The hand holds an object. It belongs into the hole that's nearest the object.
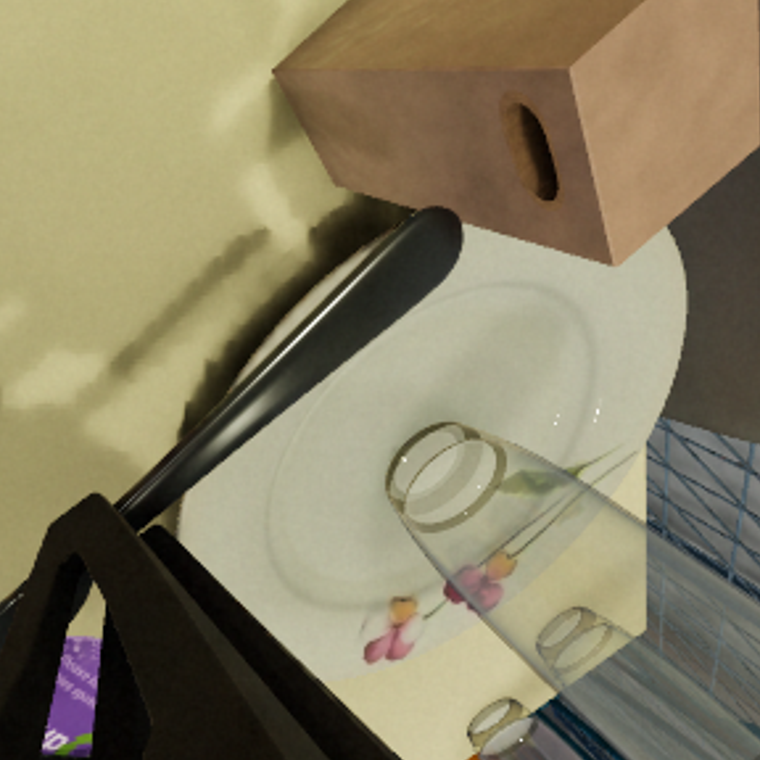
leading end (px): (459, 220)
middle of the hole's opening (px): (532, 154)
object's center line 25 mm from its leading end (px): (376, 296)
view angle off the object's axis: 61 deg
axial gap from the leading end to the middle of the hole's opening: 12.6 mm
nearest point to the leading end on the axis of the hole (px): (482, 198)
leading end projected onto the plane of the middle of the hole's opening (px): (503, 181)
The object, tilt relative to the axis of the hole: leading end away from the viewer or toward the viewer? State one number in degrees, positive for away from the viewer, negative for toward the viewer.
3
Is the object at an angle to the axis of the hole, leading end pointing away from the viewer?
yes
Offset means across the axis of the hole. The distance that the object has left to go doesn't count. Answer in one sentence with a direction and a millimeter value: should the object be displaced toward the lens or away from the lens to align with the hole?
It should be displaced 12.9 mm toward the lens.
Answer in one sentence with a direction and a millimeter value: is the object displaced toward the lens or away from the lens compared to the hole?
It is displaced 12.9 mm away from the lens.
